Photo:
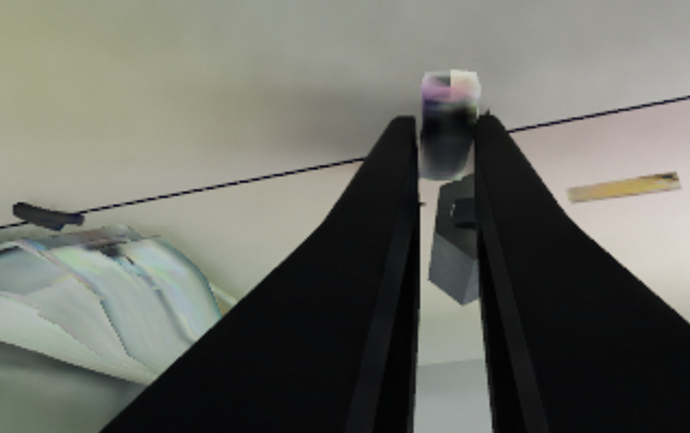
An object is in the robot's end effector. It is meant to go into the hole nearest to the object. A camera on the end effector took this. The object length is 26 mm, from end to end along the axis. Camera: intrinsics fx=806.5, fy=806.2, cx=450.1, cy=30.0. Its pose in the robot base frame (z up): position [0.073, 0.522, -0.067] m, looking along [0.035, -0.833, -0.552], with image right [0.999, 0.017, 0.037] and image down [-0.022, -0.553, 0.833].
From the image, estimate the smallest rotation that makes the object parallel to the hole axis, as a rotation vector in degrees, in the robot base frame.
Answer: [-1, 0, 0]
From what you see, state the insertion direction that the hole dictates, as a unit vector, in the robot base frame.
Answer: [-0.04, -1.00, 0.00]
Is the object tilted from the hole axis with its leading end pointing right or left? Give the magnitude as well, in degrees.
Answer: 0°
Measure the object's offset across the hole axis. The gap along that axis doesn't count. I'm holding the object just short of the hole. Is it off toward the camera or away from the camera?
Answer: It's off away from the camera.
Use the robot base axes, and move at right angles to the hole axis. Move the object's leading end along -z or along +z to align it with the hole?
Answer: +z
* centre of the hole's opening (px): (478, 213)
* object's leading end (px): (440, 167)
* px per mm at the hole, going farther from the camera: 6.1
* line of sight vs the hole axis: 22°
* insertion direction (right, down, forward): [-0.06, 0.55, 0.83]
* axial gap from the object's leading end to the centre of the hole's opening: 5.8 mm
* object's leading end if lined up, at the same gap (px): (482, 199)
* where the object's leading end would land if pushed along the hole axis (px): (438, 182)
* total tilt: 1°
